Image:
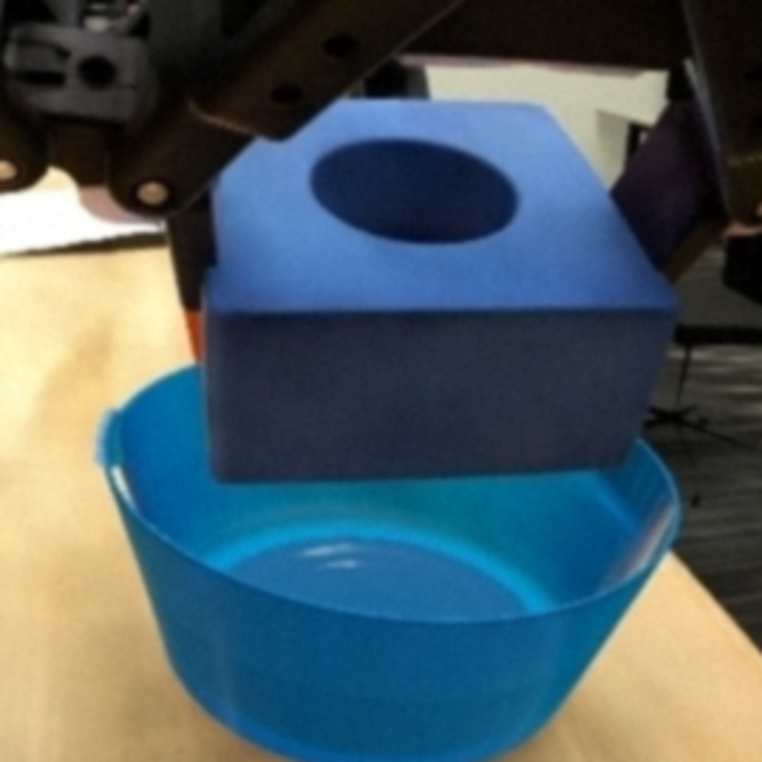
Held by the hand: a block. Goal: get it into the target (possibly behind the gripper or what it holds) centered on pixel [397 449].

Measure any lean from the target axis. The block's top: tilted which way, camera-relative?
Toward the camera.
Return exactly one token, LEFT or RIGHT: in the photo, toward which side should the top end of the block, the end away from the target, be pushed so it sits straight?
LEFT
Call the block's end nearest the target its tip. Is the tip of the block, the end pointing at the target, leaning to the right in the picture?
No
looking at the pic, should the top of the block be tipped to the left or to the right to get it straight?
left
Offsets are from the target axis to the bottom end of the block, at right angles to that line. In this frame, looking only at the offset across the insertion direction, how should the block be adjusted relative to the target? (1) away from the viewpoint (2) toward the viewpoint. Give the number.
2
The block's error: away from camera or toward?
Away from the camera.
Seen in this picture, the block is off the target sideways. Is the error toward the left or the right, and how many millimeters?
Toward the left, 3.5 mm
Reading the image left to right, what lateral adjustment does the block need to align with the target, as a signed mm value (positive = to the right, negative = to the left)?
+3.5 mm
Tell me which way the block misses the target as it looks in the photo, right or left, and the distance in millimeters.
Left, 3.5 millimeters
